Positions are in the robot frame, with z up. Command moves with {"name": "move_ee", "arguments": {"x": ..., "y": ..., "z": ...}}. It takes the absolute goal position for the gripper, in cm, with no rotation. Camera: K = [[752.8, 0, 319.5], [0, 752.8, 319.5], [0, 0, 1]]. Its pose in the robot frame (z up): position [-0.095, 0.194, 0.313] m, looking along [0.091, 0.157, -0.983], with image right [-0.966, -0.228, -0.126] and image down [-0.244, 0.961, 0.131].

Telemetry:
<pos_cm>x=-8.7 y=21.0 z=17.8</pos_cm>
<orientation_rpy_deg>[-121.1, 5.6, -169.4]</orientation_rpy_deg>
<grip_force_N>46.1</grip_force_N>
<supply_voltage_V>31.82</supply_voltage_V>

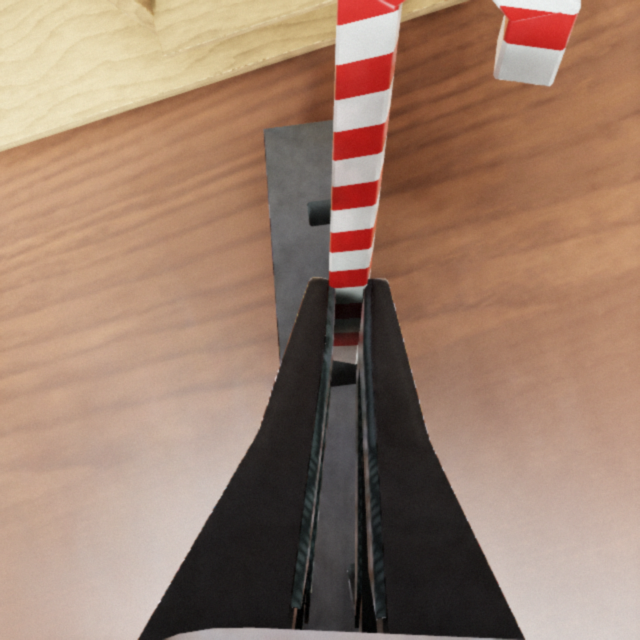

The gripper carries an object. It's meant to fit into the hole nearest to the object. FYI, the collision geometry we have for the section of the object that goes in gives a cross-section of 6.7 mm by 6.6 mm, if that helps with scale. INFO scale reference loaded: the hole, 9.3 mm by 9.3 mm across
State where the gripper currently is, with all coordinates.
x=-8.7 y=21.0 z=17.8
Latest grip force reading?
46.1 N
